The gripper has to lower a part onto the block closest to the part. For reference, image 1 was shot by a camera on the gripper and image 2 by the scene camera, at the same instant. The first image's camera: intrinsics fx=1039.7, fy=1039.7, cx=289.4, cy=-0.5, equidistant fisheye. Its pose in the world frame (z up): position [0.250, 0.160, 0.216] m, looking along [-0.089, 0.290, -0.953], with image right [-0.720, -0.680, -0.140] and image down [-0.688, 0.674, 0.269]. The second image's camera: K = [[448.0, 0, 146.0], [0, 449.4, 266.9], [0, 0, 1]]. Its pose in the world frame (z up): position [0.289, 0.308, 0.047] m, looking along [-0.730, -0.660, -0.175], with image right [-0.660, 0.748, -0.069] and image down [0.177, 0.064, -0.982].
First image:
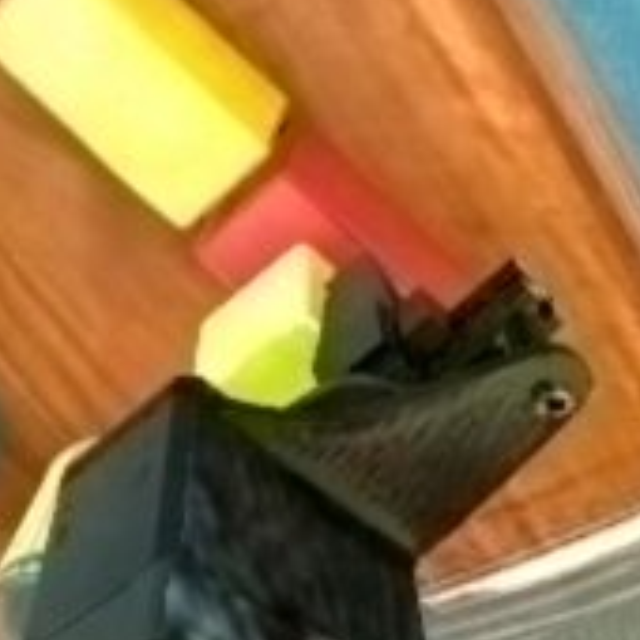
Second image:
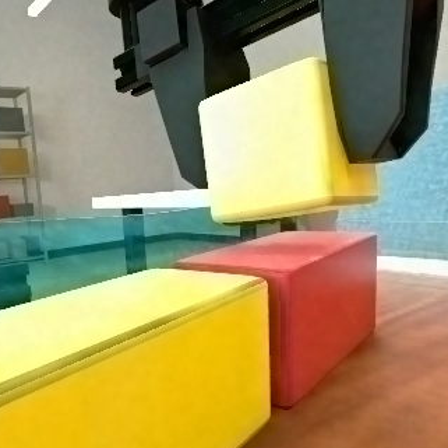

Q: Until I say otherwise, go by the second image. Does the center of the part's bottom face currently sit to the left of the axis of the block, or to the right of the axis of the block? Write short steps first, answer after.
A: Leading end at [295, 213], block at [285, 245]
Gap along the axis ≈ 8.5 mm
Pushed straight on, it lands at [295, 249]
Its miss has a component of 10.5 px right
Scale that way ≈ 4.18 px/mm
Offset = 10.5 / 4.18 = 2.5 mm
Final answer: right
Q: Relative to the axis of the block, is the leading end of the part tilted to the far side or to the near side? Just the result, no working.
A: near side
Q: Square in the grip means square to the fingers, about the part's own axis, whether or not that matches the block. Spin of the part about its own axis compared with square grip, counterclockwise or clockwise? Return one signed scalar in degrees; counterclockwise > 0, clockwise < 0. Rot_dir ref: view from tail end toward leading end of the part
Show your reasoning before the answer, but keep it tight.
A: Across its leading end, its midline runs from [242, 221] to [360, 203]
Square in the fingers, that would run from [241, 221] to [360, 203]
So it's rolled about 1° clockwise
Final answer: -1
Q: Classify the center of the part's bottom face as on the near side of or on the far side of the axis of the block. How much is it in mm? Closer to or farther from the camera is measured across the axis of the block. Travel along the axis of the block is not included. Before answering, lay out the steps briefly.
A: The second image: leading end at [295, 213], block at [285, 245]
The first image: leading end at [299, 326], block at [340, 307]
Let g be the gap along the axis, d the offset away from the second image's camera, and s the offset to the right in the second image
s ≈ 2.5 mm
In the second image it looks 7.4 mm out along the axis: 0.99 g + 0.14 d = 7.4
In the first image it looks -7.5 mm across the axis (right is positive): 0.98 d - 0.21 s = -7.5
Solving: g = 8.5 mm, d = -7.1 mm
Final answer: 7.1 mm to the near side
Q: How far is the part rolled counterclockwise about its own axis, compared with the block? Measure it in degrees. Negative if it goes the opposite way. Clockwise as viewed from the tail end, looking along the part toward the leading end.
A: -3
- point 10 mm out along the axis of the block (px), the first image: [335, 333]
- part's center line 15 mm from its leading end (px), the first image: [299, 366]
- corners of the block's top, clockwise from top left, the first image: [187, 253], [281, 168], [490, 355], [391, 427]
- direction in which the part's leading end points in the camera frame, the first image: [0.01, -0.22, 0.97]
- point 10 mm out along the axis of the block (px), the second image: [284, 206]
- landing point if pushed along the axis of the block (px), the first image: [304, 304]
